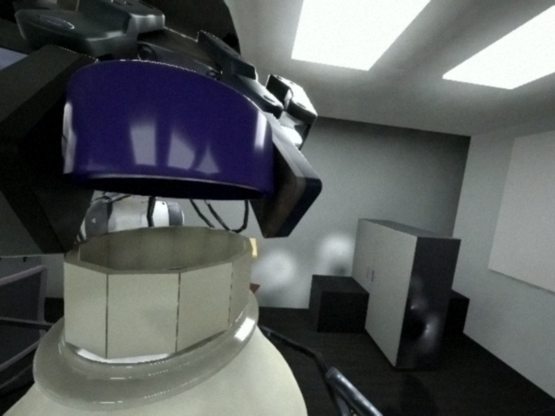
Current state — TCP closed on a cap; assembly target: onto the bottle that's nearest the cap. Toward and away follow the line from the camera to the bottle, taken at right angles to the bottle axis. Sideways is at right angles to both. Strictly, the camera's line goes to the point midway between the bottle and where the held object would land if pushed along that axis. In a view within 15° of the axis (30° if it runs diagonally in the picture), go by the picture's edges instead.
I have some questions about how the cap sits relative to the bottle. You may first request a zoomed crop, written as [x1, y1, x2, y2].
[0, 30, 340, 370]
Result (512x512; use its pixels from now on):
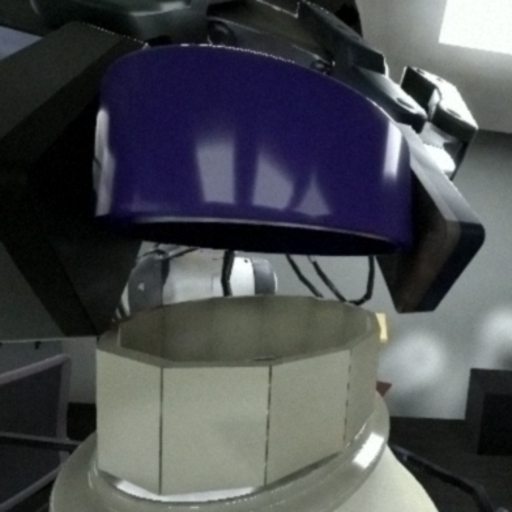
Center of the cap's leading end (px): (284,247)
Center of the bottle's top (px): (266,317)
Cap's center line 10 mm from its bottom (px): (285,184)
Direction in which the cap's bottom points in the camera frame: [-0.01, 1.00, -0.04]
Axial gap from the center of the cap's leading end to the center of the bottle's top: 11 mm
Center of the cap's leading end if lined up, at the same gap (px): (270,247)
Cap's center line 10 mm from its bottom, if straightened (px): (287,182)
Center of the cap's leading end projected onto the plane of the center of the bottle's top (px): (280,314)
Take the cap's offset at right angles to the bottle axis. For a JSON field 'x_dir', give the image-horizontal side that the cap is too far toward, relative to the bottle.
right
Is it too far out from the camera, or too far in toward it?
Too far out from the camera, 1 mm.
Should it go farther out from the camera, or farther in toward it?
Farther in toward the camera, 1 mm.
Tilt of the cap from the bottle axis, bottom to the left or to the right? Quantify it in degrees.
1.3 degrees right
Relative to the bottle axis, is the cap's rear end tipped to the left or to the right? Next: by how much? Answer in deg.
1.3 degrees left
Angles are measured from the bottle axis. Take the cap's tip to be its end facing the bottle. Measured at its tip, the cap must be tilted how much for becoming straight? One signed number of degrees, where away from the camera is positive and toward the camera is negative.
+9.0°
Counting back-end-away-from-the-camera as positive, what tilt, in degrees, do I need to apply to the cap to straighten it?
-9.0 degrees
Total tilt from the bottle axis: 9.1 degrees
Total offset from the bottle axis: 2 mm
